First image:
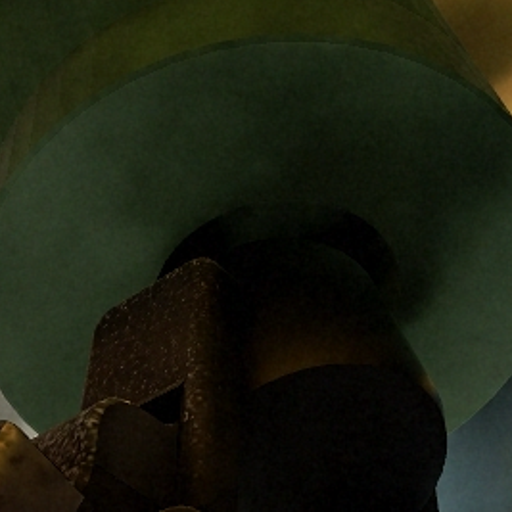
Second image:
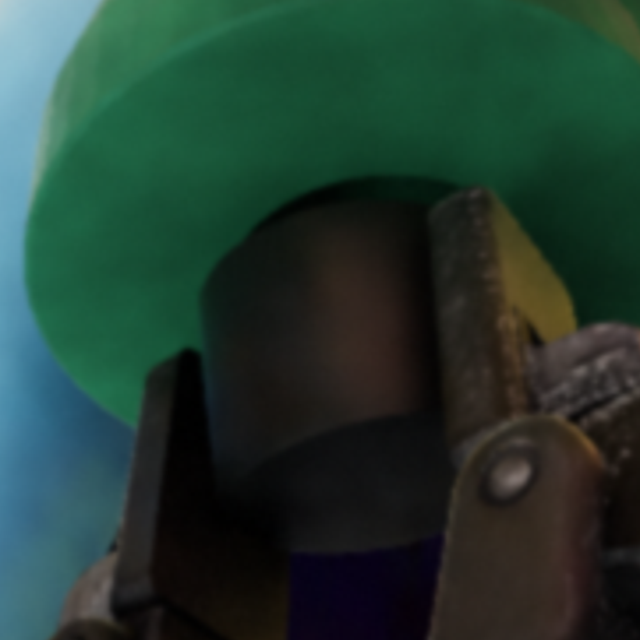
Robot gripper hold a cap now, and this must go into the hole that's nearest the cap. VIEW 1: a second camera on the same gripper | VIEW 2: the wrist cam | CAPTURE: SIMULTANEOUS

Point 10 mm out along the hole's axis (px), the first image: (288, 349)
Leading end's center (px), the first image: (266, 343)
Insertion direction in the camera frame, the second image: [-0.12, -0.74, 0.66]
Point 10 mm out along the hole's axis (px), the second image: (385, 345)
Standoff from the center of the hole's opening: 3.8 mm
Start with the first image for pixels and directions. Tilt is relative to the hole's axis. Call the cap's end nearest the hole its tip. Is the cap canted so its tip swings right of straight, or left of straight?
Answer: Left
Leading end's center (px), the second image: (346, 295)
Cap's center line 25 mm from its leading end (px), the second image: (386, 474)
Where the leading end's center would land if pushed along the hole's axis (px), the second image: (343, 273)
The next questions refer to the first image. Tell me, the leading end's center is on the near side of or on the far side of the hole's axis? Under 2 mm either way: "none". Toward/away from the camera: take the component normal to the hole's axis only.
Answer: Far side
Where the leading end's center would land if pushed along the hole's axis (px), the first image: (262, 327)
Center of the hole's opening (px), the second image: (374, 285)
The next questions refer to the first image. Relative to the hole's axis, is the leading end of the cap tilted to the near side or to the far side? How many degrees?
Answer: Far side, 4°
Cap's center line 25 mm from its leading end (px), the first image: (313, 461)
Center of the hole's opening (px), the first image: (278, 304)
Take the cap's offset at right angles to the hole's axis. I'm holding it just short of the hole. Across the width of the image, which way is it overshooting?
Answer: To the left.
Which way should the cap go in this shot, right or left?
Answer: It should go right.
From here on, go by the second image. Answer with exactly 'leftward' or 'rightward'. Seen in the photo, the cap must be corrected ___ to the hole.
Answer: rightward
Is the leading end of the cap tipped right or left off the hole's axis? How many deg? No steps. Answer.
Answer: Left, 3°
